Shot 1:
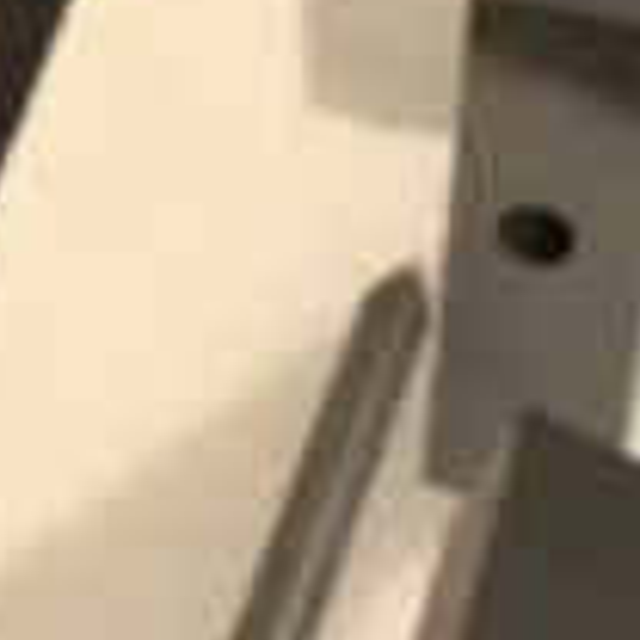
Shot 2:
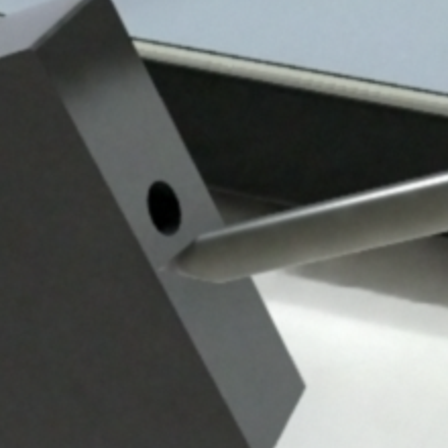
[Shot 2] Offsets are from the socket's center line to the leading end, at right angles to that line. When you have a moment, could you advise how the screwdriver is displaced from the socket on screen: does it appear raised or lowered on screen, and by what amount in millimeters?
Lowered, 6 mm

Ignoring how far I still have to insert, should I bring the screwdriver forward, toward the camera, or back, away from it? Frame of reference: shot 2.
I should bring it back.

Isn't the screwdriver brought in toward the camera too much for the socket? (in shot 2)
Yes

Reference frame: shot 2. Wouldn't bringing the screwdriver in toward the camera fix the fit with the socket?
No
